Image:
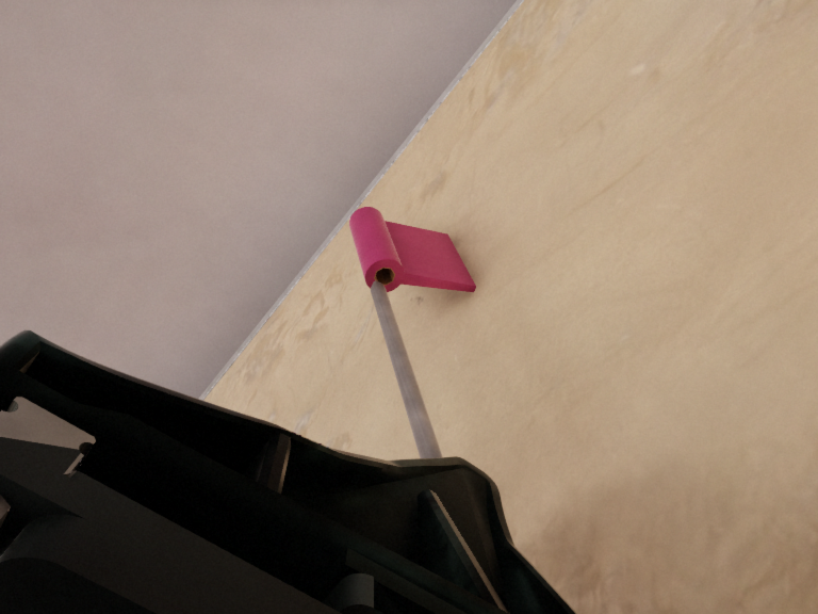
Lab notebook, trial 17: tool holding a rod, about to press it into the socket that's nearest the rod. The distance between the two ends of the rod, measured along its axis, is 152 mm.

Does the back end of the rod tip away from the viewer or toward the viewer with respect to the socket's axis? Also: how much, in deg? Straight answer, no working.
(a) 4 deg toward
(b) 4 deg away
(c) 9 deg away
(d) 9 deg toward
a

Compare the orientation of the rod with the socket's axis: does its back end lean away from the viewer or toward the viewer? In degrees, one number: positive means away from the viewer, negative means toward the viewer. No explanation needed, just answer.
-4

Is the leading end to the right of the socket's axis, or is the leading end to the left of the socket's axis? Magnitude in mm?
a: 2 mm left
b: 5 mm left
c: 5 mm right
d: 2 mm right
b

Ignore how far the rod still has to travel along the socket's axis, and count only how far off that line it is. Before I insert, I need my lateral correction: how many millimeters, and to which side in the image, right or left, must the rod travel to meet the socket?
5 mm, right

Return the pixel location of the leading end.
[375, 282]

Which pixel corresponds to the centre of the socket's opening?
[384, 276]

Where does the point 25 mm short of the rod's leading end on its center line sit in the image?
[385, 312]

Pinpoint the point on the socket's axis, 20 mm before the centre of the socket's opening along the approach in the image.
[393, 301]

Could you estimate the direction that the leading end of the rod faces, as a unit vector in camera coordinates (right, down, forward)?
[-0.19, -0.51, 0.84]

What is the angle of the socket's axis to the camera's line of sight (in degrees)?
33

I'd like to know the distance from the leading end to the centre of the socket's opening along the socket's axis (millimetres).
3

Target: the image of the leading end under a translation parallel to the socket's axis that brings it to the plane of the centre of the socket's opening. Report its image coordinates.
[374, 278]

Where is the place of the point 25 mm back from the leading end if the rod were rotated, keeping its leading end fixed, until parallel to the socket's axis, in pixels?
[385, 315]
